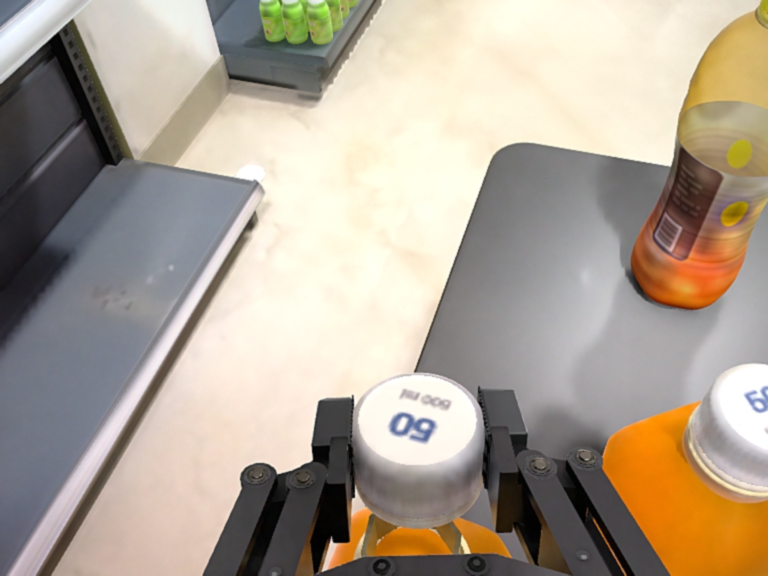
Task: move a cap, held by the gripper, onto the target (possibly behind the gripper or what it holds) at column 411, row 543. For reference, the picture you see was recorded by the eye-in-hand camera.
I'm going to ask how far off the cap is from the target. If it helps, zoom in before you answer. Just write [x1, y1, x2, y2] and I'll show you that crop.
[310, 346, 540, 576]
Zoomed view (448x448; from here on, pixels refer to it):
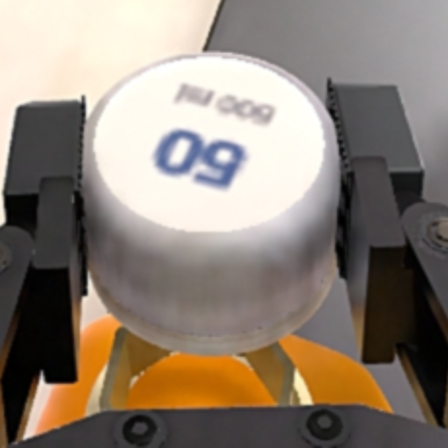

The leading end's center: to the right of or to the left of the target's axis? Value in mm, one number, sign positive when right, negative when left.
2.5

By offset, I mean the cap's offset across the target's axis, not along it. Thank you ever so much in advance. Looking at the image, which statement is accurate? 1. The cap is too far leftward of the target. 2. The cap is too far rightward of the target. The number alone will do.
2
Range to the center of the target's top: 19.3 cm

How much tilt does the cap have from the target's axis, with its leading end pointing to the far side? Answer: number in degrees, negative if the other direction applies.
-13

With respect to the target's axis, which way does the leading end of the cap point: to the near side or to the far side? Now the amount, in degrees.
13° to the near side
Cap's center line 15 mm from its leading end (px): (209, 170)

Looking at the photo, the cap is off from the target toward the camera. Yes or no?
No
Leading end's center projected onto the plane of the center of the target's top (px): (212, 295)
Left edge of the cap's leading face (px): (86, 249)
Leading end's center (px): (211, 246)
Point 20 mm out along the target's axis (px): (194, 328)
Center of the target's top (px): (197, 384)
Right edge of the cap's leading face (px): (336, 243)
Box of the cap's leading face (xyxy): [87, 150, 337, 357]
